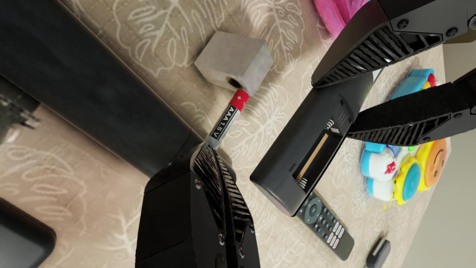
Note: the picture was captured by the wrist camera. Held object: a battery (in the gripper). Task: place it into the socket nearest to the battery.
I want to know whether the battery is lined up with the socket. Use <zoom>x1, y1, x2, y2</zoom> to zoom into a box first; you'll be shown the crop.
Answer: <zoom>190, 50, 290, 150</zoom>
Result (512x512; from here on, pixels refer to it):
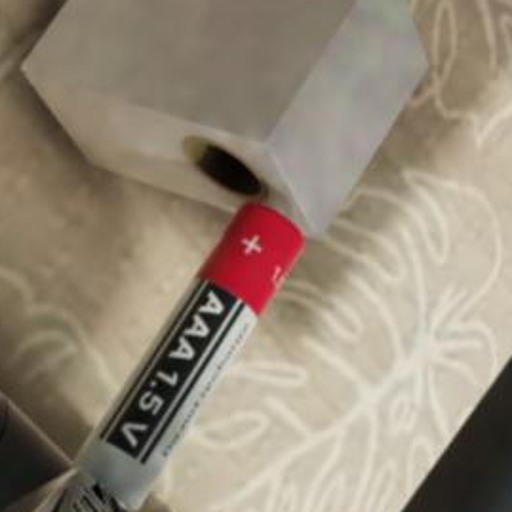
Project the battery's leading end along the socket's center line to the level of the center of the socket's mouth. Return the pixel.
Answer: x=288, y=200
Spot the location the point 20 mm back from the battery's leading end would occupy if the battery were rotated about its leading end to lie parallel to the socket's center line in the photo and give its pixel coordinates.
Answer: x=201, y=338
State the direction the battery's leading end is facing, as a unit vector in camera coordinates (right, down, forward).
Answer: [0.51, -0.83, 0.22]
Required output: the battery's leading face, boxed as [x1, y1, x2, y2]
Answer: [246, 193, 310, 240]
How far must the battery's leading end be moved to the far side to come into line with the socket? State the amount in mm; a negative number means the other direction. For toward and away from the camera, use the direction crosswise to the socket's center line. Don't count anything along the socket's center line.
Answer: 3.5
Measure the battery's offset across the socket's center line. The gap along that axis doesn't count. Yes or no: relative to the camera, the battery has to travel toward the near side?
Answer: No
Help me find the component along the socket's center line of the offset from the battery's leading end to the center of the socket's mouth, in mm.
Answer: 2.9 mm
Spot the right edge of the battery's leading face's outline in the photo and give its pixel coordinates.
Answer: x=308, y=237
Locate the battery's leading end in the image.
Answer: x=277, y=217
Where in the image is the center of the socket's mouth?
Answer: x=225, y=169
